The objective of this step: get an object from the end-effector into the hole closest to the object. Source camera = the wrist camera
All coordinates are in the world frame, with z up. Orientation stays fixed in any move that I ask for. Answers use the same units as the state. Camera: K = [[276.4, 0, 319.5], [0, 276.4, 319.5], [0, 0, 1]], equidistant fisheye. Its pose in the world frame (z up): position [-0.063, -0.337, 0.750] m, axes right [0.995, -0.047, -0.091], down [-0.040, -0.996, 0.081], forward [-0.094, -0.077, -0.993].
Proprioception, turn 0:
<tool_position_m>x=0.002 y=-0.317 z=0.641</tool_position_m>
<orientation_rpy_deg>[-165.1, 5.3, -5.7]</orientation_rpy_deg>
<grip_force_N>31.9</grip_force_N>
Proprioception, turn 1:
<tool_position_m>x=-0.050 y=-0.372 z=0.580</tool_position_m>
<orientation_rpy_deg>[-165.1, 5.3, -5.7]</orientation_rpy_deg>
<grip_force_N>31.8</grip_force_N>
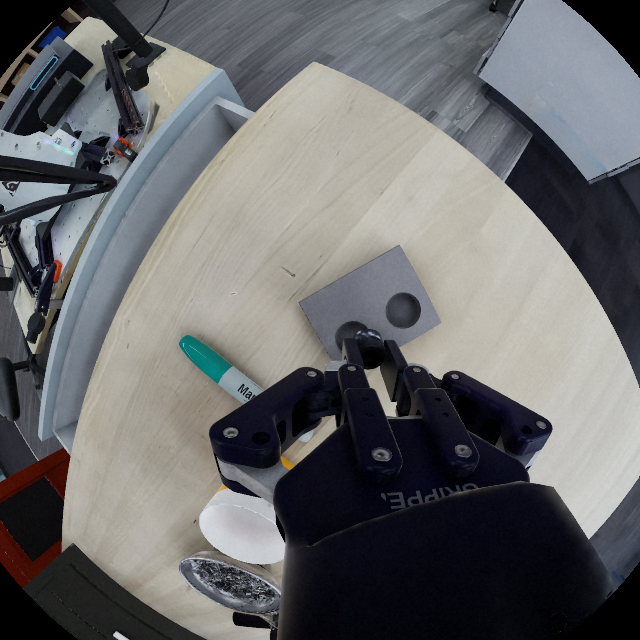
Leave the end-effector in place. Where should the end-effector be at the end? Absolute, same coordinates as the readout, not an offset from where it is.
x=-0.050 y=-0.372 z=0.580
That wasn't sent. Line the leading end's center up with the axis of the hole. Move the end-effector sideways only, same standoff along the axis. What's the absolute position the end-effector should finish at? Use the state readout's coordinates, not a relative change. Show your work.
Now at x=-0.050 y=-0.372 z=0.580
Move by x=-0.009 y=-0.001 z=0.000
x: -0.050 - 0.009 = -0.059
y: -0.372 - 0.001 = -0.373
z: 0.580 + 0.000 = 0.580
=> x=-0.059 y=-0.373 z=0.580
